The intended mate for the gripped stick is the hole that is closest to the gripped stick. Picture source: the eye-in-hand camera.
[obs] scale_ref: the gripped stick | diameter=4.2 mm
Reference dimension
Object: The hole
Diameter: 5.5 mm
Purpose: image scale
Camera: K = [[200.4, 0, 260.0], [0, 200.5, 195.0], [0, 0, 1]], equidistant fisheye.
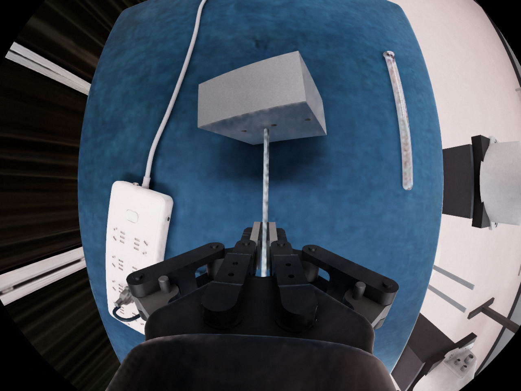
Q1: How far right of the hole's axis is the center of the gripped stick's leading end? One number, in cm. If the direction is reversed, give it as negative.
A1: -0.60

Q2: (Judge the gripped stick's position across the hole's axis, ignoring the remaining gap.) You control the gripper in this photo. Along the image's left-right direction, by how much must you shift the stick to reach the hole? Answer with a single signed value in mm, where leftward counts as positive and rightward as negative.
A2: -6.0 mm

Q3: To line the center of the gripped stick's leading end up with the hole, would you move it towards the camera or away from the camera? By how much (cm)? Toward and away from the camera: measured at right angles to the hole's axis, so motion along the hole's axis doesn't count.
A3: Can't tell exactly from this view: somewhere between 1.20 cm towards and 0.00 cm. I'd look again from closer, or from another side.

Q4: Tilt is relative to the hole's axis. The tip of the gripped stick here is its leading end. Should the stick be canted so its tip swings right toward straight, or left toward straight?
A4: Left

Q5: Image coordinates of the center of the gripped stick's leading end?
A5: [266, 128]

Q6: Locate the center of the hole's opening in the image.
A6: [273, 125]

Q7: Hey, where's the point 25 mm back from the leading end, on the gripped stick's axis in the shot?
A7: [266, 157]

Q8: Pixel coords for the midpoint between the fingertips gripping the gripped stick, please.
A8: [264, 236]

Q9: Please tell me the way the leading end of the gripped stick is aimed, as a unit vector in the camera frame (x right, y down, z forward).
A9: [0.02, -1.00, 0.01]

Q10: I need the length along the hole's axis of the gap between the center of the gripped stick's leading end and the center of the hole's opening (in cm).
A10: 0.17

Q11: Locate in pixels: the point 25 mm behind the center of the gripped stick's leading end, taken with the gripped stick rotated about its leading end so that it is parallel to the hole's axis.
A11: [268, 157]

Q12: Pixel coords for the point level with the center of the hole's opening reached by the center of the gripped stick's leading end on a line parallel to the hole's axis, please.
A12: [266, 126]

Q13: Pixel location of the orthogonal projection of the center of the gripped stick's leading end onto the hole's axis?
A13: [273, 127]
